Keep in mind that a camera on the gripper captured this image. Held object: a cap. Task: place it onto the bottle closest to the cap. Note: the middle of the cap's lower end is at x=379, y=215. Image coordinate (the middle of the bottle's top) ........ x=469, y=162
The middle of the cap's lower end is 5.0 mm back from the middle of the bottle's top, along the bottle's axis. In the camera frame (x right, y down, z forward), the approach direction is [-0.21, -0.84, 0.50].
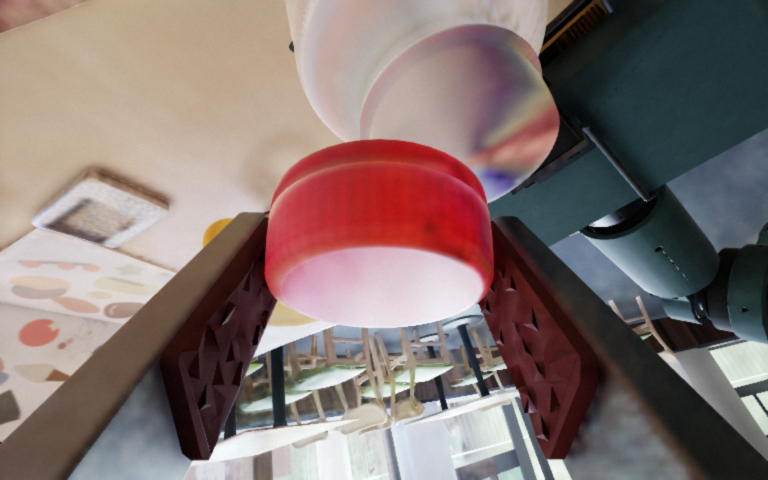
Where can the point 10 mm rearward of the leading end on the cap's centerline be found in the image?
x=379, y=259

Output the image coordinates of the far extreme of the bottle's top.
x=475, y=208

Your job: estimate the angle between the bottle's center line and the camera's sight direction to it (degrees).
53

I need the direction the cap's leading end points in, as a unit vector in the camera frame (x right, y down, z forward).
[-0.01, -0.85, 0.52]

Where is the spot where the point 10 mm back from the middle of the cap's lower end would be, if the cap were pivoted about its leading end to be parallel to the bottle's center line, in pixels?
x=390, y=258

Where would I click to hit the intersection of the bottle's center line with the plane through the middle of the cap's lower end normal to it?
x=477, y=181

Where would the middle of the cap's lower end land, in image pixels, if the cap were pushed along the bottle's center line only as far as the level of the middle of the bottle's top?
x=374, y=195

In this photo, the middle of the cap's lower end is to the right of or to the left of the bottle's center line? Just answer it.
left

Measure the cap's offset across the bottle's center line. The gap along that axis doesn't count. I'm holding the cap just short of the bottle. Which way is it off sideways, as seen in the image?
Left.

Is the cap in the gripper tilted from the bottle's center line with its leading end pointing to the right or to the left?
right

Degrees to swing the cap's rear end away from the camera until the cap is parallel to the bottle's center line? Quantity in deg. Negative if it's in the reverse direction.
4

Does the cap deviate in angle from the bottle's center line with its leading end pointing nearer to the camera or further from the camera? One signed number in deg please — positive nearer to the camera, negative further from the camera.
-4

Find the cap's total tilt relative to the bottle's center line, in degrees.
12
